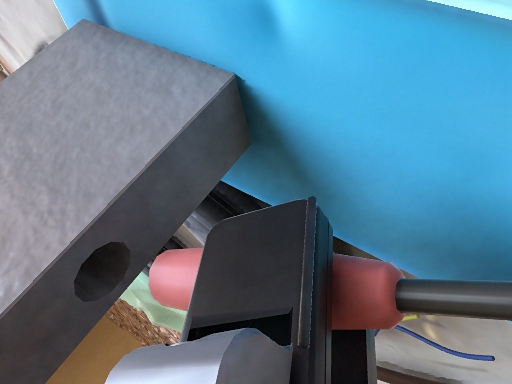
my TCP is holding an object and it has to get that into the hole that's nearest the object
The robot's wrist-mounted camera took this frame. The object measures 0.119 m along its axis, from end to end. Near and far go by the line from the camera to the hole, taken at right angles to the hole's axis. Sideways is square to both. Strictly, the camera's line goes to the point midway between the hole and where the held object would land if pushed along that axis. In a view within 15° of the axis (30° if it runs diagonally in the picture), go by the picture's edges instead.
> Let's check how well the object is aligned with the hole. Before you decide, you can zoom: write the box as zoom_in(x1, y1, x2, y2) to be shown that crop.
zoom_in(30, 160, 220, 350)
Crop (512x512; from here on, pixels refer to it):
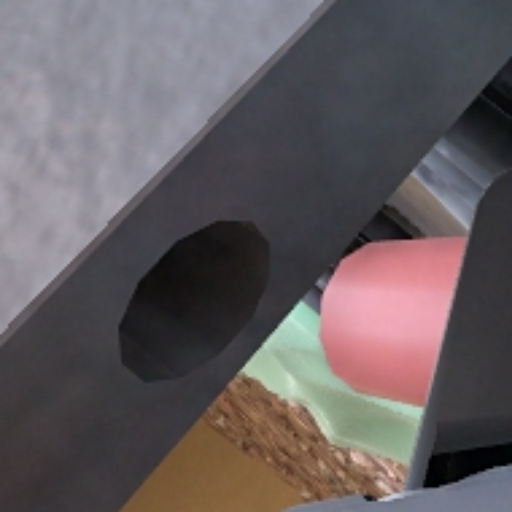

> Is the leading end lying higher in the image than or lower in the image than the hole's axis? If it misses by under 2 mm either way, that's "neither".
higher

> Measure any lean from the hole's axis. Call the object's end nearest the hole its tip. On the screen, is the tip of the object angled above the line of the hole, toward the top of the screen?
No

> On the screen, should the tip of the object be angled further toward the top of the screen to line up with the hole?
Yes

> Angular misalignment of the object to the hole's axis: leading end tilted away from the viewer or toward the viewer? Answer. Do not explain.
away

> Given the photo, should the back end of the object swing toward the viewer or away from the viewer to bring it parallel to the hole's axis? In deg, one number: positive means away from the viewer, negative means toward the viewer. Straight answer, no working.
22
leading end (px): (361, 316)
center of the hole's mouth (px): (199, 301)
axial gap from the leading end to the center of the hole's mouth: 13.2 mm
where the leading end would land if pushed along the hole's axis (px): (251, 240)
